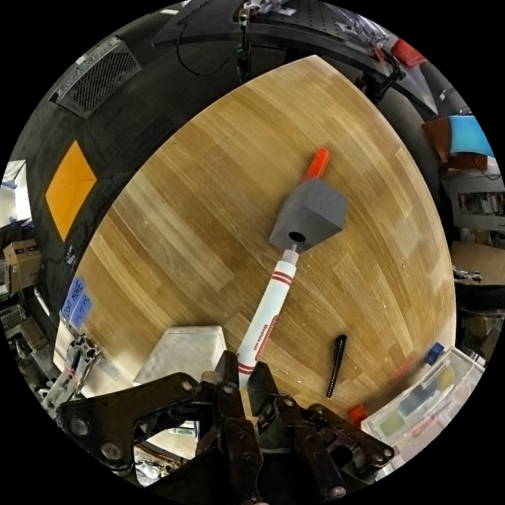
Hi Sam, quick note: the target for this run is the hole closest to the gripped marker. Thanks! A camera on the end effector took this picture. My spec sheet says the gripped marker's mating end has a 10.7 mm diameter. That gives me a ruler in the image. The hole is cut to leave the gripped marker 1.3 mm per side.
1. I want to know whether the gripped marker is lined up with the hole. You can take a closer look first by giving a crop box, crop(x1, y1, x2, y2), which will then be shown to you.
crop(240, 210, 340, 310)
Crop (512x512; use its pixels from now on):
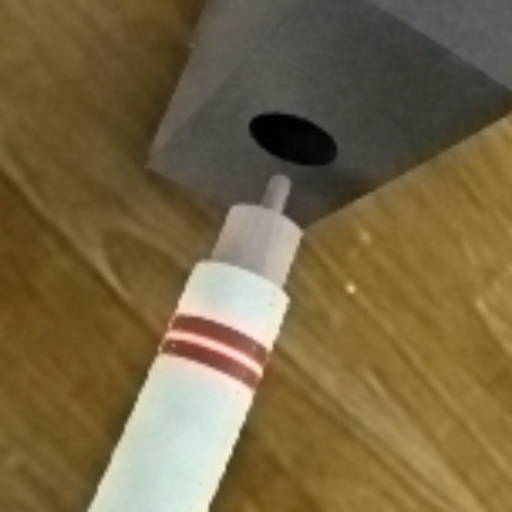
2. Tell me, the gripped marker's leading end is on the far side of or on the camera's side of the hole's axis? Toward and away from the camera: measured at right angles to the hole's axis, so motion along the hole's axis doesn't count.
far side
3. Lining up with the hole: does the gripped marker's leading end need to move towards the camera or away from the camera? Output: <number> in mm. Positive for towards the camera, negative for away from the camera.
3.1
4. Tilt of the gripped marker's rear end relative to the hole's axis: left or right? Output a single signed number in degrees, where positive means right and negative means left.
-0.7
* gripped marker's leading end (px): (283, 175)
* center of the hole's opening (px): (293, 140)
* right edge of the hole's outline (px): (337, 156)
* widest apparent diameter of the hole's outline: 93 px
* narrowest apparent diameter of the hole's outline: 45 px
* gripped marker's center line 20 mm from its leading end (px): (235, 301)
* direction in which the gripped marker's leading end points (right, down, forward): [0.40, -0.87, 0.27]
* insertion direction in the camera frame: [0.40, -0.86, 0.33]
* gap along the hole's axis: 4.3 mm
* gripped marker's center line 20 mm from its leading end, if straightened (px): (237, 299)
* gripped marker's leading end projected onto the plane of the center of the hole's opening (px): (292, 150)
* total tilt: 3.2 degrees
